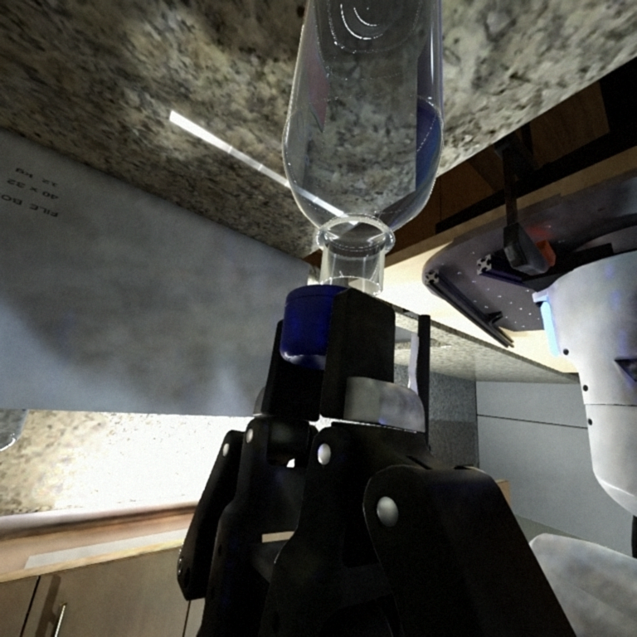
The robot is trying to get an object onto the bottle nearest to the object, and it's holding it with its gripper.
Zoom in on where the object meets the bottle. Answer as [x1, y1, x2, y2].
[270, 210, 480, 420]
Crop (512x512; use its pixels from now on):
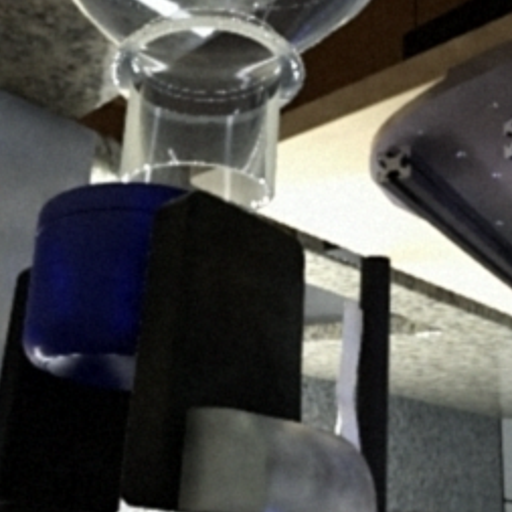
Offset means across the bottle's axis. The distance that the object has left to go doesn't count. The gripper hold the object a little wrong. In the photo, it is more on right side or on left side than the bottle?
Left side
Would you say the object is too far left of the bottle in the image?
Yes
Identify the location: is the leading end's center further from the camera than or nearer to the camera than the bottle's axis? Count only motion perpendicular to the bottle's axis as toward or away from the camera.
Nearer
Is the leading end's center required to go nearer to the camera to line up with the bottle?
No
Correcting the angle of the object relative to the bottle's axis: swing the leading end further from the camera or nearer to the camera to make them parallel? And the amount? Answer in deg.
6° nearer
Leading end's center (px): x=139, y=228
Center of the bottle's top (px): x=195, y=191
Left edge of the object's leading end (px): x=39, y=221
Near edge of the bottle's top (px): x=202, y=159
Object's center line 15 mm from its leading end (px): x=131, y=324
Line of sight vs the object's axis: 66°
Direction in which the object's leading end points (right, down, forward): [0.09, -0.93, 0.36]
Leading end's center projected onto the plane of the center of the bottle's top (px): x=145, y=172
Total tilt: 6°
